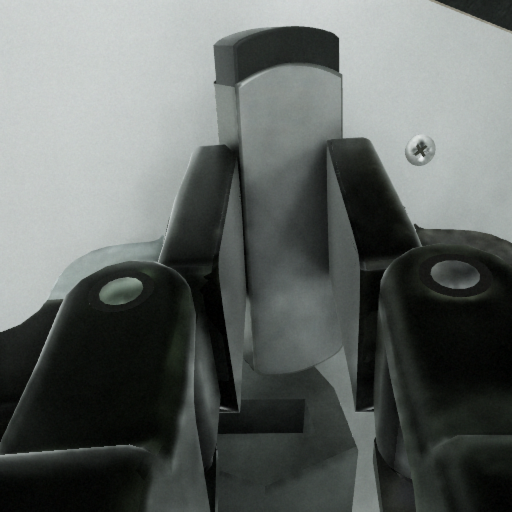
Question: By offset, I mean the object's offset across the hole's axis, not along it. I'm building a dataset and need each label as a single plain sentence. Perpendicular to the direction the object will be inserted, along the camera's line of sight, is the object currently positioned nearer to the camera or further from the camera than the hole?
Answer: It is positioned further from the camera.

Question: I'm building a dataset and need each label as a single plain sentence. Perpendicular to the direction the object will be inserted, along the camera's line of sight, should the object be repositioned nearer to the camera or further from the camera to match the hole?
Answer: It should be repositioned nearer to the camera.

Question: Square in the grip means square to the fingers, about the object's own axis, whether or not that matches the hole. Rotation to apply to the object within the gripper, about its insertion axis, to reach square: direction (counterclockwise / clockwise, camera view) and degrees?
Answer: clockwise, 26.0°

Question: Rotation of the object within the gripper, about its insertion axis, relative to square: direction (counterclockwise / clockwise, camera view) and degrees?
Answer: counterclockwise, 26.0°

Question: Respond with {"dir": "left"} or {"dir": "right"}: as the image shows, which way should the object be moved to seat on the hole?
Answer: {"dir": "left"}

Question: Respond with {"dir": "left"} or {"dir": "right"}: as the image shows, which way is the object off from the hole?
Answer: {"dir": "right"}

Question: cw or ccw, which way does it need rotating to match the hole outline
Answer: cw

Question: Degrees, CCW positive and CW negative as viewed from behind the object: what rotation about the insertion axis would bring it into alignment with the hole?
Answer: -19.8°

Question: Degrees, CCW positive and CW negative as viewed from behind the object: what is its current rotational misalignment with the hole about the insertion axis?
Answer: 19.8°

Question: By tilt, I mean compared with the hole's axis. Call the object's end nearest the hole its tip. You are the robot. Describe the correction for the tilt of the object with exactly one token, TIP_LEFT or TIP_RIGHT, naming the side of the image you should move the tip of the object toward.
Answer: TIP_LEFT

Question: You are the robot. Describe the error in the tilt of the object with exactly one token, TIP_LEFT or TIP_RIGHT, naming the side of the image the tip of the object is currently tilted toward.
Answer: TIP_RIGHT

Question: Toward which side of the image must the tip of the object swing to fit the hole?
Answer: Left

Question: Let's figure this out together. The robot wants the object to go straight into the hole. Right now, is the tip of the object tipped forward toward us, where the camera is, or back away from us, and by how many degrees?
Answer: Back away from us, 3.9 degrees.

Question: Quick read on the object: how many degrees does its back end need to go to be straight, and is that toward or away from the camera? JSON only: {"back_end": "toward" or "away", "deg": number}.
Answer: {"back_end": "away", "deg": 3.9}

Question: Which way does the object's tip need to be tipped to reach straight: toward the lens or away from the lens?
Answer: Toward the lens, by 3.9°.
